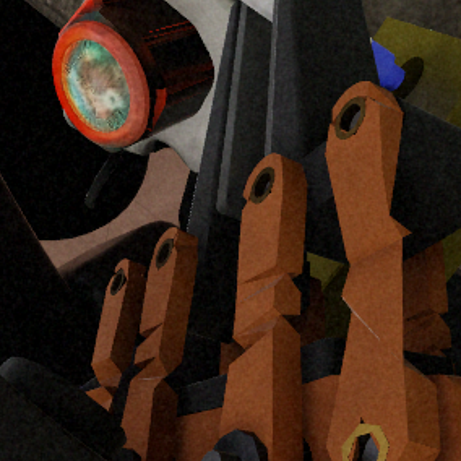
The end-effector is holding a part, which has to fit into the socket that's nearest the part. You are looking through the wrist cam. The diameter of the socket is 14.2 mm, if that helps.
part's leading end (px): x=396, y=80
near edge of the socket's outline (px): x=415, y=86
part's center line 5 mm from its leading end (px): x=382, y=70
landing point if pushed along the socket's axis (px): x=400, y=83
